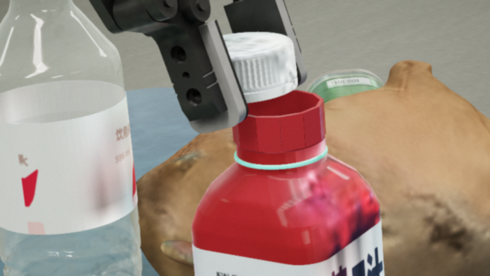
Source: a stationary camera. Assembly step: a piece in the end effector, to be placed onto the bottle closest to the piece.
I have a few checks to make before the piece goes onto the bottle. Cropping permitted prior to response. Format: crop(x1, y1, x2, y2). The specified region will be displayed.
crop(130, 0, 380, 250)
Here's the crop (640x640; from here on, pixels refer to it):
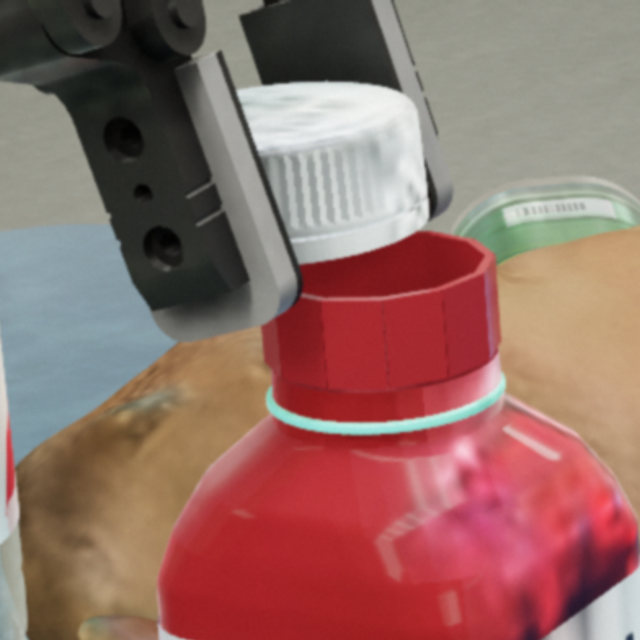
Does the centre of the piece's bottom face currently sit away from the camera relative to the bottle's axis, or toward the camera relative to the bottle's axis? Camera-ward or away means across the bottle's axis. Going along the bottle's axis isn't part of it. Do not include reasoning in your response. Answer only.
away
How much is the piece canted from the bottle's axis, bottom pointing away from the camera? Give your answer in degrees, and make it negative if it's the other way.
-1
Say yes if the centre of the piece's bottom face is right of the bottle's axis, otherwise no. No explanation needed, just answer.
no
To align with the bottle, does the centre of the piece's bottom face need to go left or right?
right
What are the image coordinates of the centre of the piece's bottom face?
(291, 226)
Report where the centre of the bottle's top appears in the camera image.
(376, 265)
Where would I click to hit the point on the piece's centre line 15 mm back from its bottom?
(280, 126)
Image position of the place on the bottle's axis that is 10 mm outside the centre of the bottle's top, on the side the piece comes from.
(370, 198)
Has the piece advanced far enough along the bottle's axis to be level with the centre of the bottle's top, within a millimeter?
no
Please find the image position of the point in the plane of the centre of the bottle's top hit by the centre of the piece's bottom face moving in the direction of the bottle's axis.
(294, 263)
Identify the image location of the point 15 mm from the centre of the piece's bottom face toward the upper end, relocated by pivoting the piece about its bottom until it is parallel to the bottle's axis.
(282, 126)
